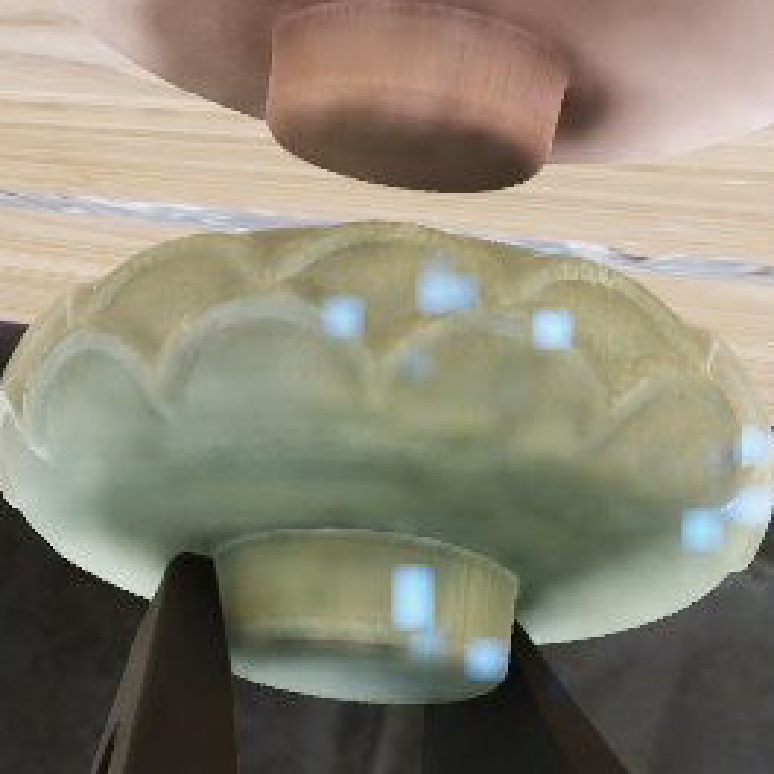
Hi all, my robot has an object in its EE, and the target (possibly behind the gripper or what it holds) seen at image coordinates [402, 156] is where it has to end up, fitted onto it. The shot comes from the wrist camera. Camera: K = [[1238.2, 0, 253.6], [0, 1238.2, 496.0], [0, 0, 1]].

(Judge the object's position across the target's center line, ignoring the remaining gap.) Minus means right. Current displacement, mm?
-1.6 mm

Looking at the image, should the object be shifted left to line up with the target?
Yes

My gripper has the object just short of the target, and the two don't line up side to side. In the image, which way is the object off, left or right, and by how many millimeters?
Right, 1.6 mm

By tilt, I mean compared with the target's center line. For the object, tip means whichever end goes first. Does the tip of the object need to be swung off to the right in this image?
Yes.

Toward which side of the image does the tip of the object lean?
Left

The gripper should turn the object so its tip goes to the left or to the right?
So the tip goes to the right.

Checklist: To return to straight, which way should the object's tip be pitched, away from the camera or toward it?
The tip should be pitched 20° toward the camera.

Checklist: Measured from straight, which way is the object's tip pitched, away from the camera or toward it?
The tip is pitched 20° away from the camera.

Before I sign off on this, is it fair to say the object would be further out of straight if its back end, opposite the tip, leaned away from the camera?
No

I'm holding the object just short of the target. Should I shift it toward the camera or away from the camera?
I should shift it toward the camera.

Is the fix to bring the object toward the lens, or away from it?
Toward the lens, 2.3 mm.
